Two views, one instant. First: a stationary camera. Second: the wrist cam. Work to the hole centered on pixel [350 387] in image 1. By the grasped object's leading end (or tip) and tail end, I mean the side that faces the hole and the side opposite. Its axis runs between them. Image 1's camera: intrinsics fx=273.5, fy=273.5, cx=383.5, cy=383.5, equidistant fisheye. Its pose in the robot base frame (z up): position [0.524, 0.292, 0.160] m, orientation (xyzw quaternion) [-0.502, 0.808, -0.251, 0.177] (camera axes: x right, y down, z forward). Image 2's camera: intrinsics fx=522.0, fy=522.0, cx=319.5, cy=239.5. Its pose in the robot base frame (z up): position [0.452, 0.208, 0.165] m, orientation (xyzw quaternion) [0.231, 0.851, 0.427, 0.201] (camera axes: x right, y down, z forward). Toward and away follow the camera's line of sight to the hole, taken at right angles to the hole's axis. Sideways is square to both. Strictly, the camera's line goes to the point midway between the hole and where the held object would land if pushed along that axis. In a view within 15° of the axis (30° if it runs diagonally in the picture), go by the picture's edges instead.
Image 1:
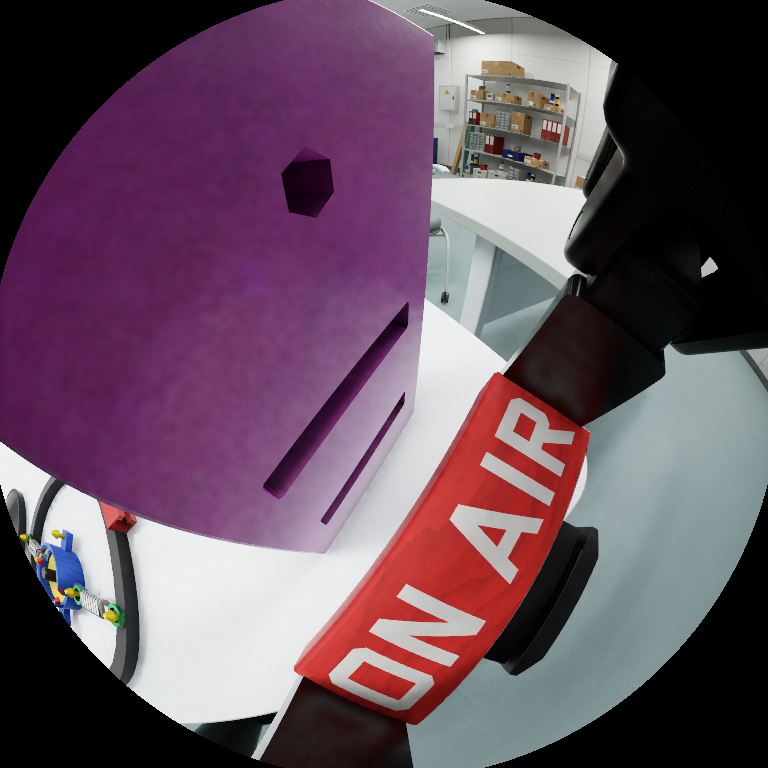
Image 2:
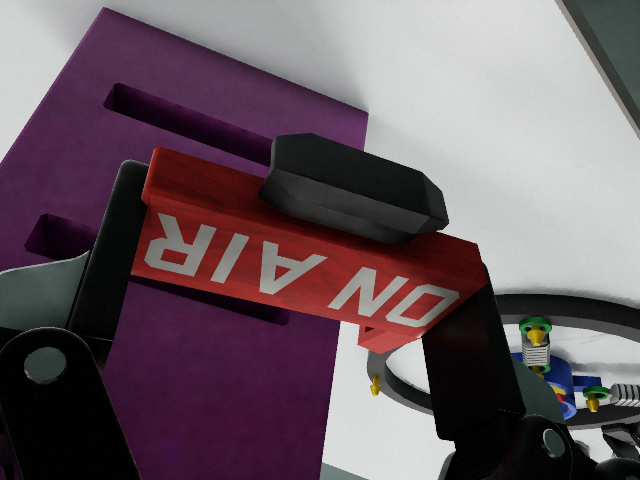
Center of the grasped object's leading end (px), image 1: [402, 526]
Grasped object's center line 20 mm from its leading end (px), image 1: [487, 573]
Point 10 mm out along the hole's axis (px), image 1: [380, 401]
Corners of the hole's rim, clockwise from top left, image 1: [408, 300], [408, 326], [280, 500], [260, 488]
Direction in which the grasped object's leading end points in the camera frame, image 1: [-0.83, -0.51, 0.22]
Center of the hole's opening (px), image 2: [168, 271]
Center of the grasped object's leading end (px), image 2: [286, 289]
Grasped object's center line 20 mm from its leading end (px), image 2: [321, 241]
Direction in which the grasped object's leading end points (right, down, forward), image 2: [-0.42, 0.58, 0.70]
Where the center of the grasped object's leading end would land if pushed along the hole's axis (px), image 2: [253, 334]
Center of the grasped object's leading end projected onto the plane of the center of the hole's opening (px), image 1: [275, 449]
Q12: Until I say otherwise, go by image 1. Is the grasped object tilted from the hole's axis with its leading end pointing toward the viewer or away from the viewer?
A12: Toward
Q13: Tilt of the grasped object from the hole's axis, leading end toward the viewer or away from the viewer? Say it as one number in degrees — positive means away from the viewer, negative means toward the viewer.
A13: -7
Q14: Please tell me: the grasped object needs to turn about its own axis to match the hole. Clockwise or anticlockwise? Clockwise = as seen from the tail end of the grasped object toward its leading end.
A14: Clockwise
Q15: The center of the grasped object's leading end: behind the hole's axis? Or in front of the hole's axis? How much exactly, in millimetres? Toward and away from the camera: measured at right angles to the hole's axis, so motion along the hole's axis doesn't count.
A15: In front, 19.6 mm
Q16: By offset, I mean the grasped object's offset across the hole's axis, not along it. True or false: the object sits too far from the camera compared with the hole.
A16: False
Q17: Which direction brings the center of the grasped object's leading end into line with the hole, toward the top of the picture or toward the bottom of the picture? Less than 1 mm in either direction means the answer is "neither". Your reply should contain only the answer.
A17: Up
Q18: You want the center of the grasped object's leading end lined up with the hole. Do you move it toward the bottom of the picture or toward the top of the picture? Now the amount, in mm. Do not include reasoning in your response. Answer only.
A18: Up, 22.9 mm
